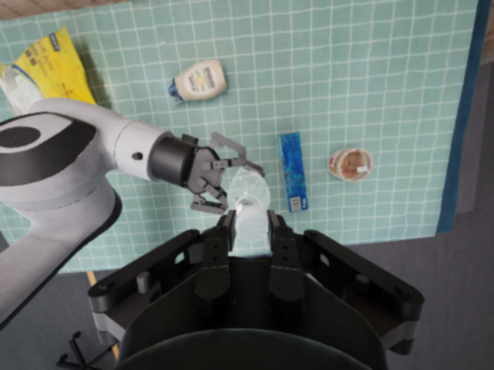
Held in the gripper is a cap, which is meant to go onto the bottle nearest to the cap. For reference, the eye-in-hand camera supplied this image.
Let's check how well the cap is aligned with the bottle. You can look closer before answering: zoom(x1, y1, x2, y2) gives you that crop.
zoom(220, 150, 320, 250)
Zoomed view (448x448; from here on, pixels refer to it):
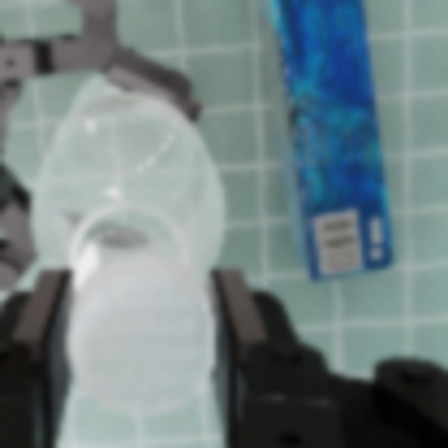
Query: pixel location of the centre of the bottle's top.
[129, 280]
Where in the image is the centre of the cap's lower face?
[140, 319]
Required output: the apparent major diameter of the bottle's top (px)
110 px
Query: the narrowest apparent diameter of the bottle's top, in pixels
103 px
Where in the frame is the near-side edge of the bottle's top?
[128, 226]
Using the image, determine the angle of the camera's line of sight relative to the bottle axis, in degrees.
22°
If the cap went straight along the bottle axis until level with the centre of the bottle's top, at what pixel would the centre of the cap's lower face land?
[139, 288]
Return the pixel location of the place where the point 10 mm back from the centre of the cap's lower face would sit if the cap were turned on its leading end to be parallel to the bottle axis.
[141, 341]
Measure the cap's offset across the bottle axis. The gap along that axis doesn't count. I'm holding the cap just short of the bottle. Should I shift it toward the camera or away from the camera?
I should shift it toward the camera.
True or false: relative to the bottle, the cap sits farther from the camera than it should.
True
